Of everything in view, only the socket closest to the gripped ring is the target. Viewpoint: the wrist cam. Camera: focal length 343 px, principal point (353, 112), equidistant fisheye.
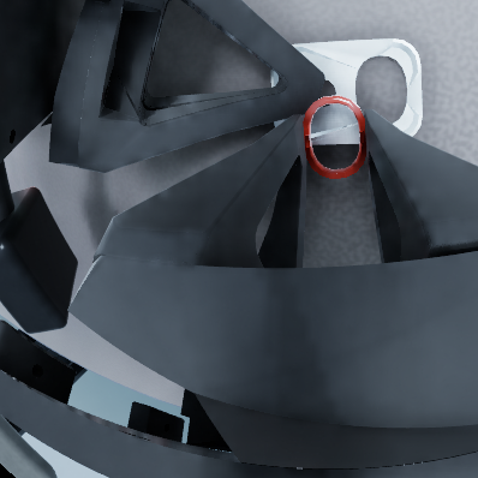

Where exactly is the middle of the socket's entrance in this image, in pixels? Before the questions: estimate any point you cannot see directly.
(345, 92)
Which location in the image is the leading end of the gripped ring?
(335, 136)
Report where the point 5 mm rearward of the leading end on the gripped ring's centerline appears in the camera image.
(334, 139)
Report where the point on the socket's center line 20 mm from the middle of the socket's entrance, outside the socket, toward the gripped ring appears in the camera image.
(338, 95)
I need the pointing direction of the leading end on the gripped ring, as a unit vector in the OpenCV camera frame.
[-0.02, -0.10, 0.99]
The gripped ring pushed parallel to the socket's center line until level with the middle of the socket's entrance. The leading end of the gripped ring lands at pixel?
(336, 135)
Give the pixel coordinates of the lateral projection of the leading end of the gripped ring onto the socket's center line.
(344, 92)
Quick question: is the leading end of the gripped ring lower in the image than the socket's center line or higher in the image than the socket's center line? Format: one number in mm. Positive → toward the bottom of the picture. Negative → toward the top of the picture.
15.0
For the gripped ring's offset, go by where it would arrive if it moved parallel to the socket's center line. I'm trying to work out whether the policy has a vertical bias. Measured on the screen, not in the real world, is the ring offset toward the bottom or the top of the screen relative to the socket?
Bottom
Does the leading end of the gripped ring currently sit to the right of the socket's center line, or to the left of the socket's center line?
left
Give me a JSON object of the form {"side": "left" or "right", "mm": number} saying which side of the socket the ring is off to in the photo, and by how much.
{"side": "left", "mm": 3.2}
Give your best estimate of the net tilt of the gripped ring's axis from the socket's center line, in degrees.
5°
